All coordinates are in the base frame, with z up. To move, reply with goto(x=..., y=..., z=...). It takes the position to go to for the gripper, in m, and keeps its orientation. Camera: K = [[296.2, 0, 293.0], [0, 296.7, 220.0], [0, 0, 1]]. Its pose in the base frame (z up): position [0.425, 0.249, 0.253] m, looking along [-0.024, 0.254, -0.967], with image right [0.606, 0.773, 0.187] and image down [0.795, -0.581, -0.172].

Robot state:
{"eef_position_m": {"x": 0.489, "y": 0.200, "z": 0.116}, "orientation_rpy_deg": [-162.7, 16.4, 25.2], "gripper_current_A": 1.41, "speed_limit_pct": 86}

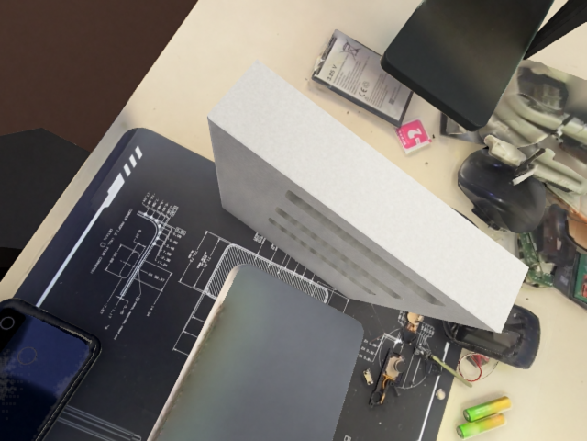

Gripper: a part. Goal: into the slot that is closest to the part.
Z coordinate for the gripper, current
0.116
